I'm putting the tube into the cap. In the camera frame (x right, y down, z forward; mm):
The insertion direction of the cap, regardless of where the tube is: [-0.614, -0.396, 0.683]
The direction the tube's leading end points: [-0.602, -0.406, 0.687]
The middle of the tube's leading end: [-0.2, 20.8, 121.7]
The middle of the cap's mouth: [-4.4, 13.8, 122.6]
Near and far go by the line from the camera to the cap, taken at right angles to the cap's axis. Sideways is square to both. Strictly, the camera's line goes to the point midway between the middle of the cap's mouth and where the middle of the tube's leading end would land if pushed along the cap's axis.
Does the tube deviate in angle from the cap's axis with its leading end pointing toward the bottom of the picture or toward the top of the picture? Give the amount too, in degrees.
up, 1°
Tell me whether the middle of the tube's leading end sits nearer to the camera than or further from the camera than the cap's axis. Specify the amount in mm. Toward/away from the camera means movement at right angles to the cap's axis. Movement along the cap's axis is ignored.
further, 4.9 mm
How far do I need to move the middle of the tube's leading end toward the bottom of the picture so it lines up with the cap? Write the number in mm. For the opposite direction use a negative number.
-2.8
